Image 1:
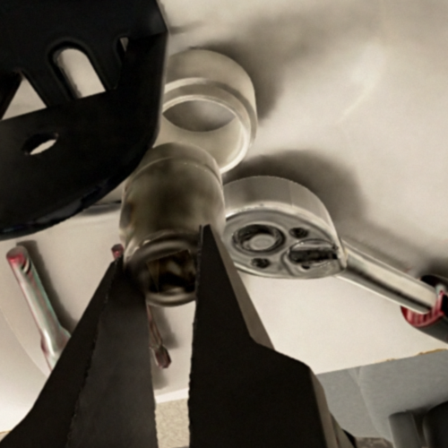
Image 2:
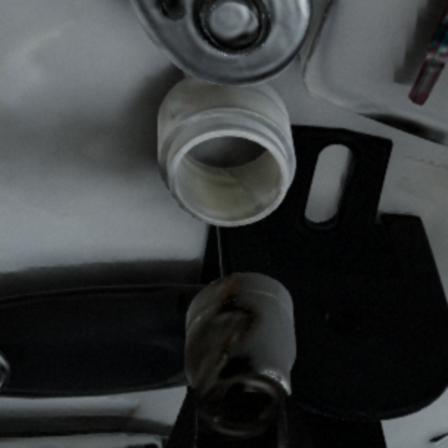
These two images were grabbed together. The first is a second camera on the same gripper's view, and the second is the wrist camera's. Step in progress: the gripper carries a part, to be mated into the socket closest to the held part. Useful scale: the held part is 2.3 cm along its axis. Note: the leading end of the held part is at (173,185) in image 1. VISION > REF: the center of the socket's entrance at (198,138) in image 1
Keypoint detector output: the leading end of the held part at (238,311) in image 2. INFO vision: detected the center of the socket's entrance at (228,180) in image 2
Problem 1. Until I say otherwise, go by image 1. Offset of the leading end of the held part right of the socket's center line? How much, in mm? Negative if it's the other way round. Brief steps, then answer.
Leading end at (173,185), socket at (198,138)
Gap along the axis ≈ 27.6 mm
Pushed straight in, it lands at (178,106)
Its miss has a component of 21.2 px left
Scale that way ≈ 4.42 px/mm
Offset = 21.2 / 4.42 = 4.8 mm
So: -4.8

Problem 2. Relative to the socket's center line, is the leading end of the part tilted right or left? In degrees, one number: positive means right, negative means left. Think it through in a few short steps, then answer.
Leading end at (173,185)
20 mm back along its center line: (176,265)
If it were straight, that would be at (167,265)
The difference has a component of 9.5 px right
At about 6.28 px/mm, that's 9.5 / 6.28 = 1.5 mm
Its rear end leans asin(1.5 / 20) = 4° that way, so its leading end points left
So: -4

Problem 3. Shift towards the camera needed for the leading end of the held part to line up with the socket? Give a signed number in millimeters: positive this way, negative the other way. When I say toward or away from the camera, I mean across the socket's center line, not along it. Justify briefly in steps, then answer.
Image 1: leading end at (173,185), socket at (198,138)
Image 2: leading end at (238,311), socket at (228,180)
Let g be the gap along the axis, d the offset away from image 1's camera, and s the offset to the right in image 1
s ≈ -4.8 mm
In image 1 it looks 8.8 mm out along the axis: 0.57 g + 0.82 d + 0.03 s = 8.8
In image 2 it looks 23.8 mm out along the axis: 0.58 g - 0.65 d - 0.48 s = 23.8
Solving: g = 27.7 mm, d = -8.4 mm
So: -8.4
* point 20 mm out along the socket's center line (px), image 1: (197,194)
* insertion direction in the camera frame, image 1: [0.00, -0.68, 0.74]
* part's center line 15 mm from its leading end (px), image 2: (239,369)
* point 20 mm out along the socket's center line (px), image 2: (236,244)
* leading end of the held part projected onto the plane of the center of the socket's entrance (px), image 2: (227,219)
